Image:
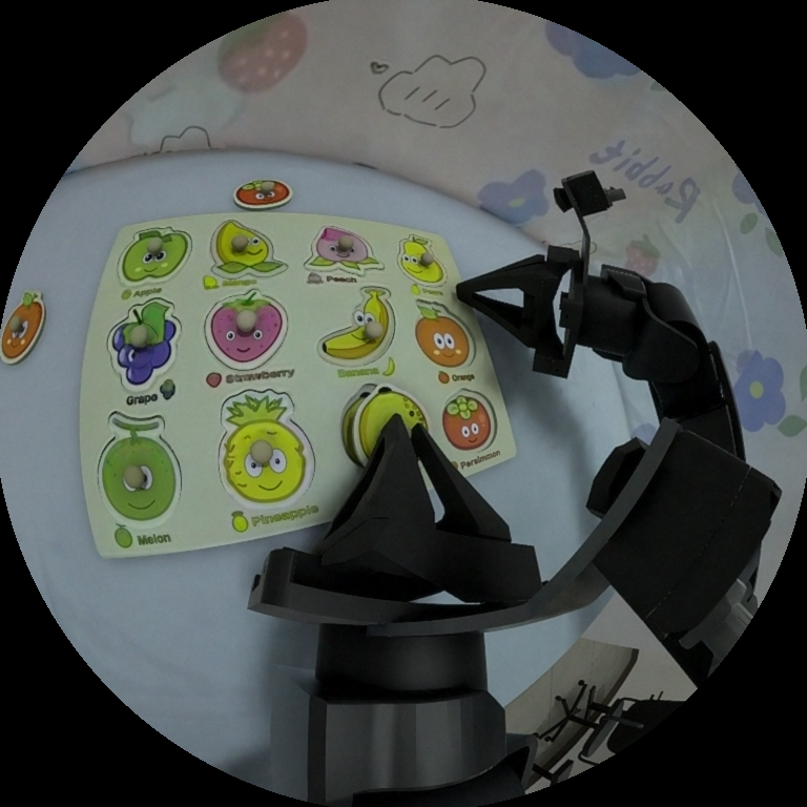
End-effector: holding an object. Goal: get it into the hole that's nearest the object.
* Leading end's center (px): (393, 434)
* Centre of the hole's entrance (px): (380, 431)
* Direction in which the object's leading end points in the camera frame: [-0.44, 0.20, 0.88]
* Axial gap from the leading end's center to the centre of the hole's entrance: 8.6 mm
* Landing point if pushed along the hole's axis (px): (386, 436)
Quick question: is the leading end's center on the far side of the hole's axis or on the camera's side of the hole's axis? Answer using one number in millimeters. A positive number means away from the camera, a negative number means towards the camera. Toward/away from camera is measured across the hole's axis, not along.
2.6
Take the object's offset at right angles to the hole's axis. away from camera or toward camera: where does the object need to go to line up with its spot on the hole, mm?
toward camera, 2.6 mm
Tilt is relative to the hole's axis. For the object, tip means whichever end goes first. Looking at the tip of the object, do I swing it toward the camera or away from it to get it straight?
Toward
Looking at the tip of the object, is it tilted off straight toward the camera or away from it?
Away
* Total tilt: 4.1°
